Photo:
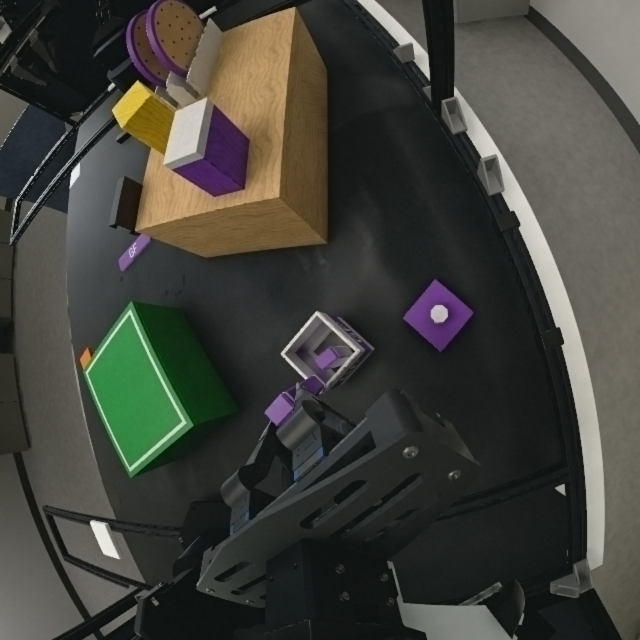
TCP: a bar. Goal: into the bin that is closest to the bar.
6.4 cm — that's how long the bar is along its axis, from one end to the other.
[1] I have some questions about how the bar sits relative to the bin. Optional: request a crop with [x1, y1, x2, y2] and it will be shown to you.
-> [180, 270, 410, 500]
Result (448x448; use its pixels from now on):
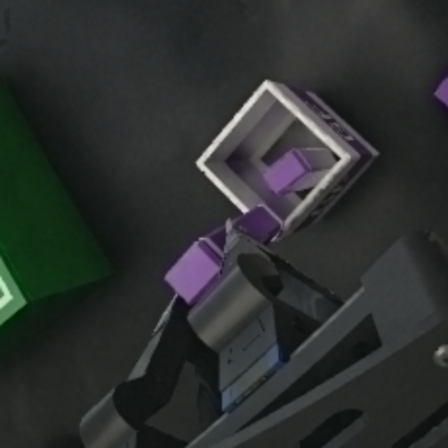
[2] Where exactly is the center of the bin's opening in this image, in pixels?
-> (269, 161)
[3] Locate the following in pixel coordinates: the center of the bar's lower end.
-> (260, 228)
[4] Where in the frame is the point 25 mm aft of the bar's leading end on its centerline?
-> (238, 244)
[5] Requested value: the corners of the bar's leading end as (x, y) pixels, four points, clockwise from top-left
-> (264, 200), (288, 223), (256, 256), (234, 233)
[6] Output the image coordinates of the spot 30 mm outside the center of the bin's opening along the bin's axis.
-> (244, 163)
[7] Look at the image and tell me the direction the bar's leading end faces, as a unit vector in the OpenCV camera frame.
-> [0.31, -0.03, 0.95]
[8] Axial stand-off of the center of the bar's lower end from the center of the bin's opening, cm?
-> Hard to tell at this size: about 0.50 to 3.20 cm. A closer look would help.
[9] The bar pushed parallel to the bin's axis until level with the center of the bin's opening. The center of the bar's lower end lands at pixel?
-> (271, 224)
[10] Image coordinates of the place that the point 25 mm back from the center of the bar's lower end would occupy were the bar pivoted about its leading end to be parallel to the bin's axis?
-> (238, 237)
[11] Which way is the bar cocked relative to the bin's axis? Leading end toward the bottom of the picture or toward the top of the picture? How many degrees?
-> 6 deg up
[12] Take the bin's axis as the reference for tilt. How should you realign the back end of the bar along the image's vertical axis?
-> Tilt it up
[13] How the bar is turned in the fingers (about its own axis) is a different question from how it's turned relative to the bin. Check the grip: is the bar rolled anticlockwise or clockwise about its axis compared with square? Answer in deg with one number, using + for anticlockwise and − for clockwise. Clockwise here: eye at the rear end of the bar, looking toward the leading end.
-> -1
